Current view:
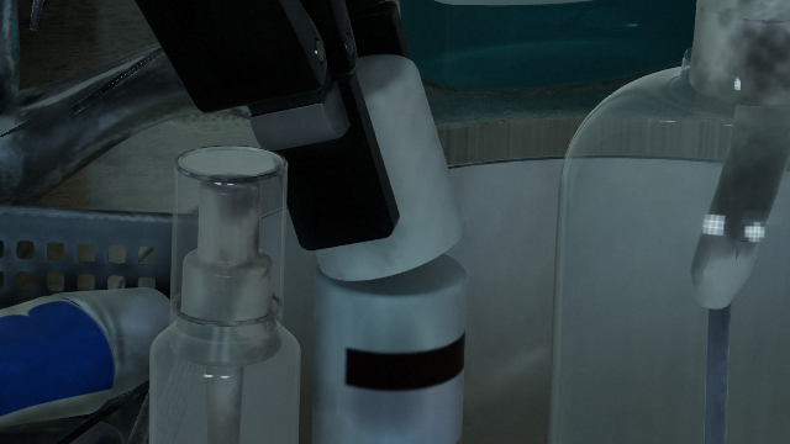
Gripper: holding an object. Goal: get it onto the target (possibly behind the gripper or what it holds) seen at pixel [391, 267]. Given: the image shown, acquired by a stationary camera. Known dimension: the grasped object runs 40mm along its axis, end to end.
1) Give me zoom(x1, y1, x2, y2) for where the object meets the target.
zoom(220, 120, 480, 380)
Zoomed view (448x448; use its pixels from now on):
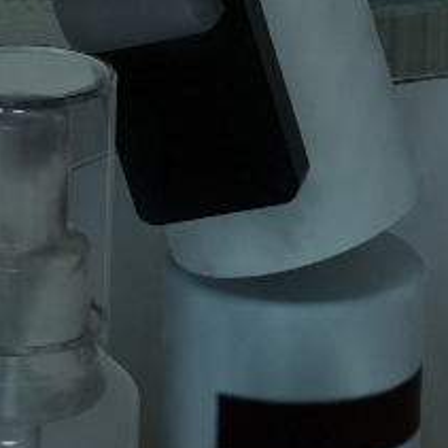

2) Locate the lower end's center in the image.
[298, 216]

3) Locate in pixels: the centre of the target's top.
[296, 255]

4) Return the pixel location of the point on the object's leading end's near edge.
[298, 268]

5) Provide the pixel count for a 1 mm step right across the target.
7.6

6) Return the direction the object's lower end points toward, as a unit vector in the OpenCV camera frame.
[0.28, 0.89, 0.36]

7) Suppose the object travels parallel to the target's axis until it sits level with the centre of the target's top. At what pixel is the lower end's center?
[297, 255]

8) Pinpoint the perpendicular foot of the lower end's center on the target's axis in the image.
[297, 216]

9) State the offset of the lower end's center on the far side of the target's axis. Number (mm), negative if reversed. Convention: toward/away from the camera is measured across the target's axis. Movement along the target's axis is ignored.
0

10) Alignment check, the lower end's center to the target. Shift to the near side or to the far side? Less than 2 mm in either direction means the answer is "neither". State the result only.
neither

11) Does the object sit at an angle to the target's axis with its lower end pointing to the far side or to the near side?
Far side

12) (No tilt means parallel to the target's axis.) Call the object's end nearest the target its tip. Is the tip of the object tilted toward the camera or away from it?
away

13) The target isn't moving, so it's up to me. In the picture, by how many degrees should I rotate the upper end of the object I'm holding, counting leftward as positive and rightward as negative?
-18°

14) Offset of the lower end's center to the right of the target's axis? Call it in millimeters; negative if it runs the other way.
0
